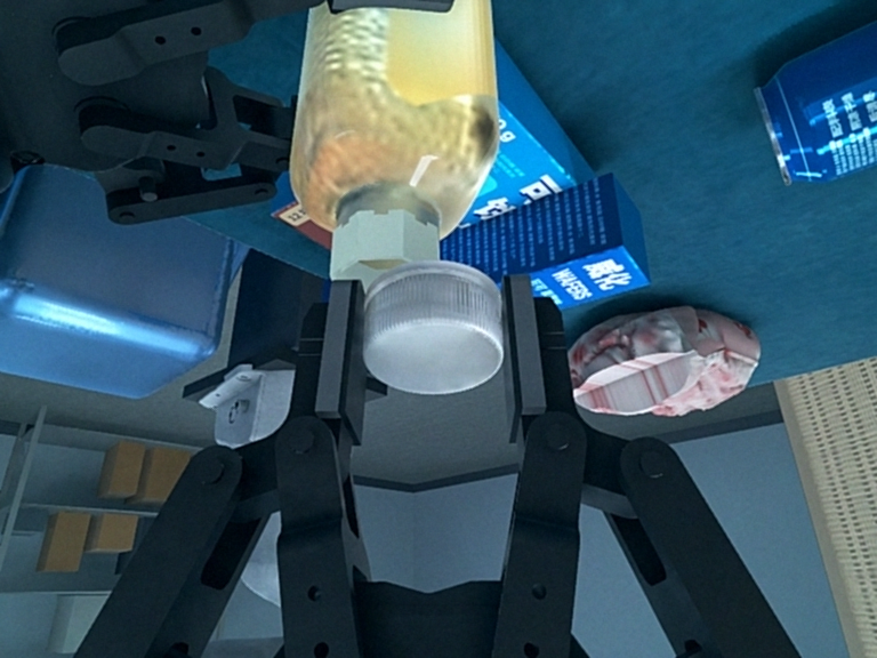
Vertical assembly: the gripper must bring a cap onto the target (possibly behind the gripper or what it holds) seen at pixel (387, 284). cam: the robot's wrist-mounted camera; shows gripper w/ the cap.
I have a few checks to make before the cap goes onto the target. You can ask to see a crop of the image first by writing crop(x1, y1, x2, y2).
crop(280, 100, 640, 460)
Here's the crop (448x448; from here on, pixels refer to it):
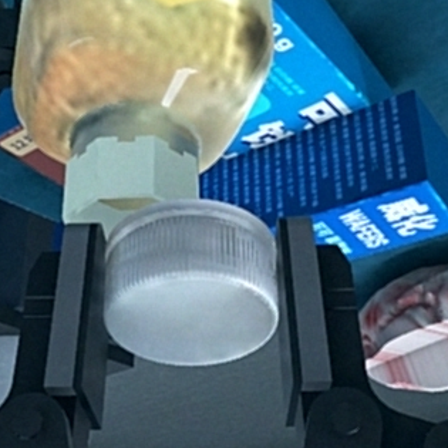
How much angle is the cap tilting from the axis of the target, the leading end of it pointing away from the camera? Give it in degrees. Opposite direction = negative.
10.1
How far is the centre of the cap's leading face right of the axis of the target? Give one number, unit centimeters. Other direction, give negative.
1.25
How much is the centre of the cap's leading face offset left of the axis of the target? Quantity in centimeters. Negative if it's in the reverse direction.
-1.25
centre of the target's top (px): (133, 229)
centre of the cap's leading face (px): (191, 255)
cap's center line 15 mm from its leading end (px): (191, 313)
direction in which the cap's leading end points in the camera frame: [-0.01, -0.82, 0.58]
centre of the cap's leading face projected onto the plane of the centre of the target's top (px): (190, 225)
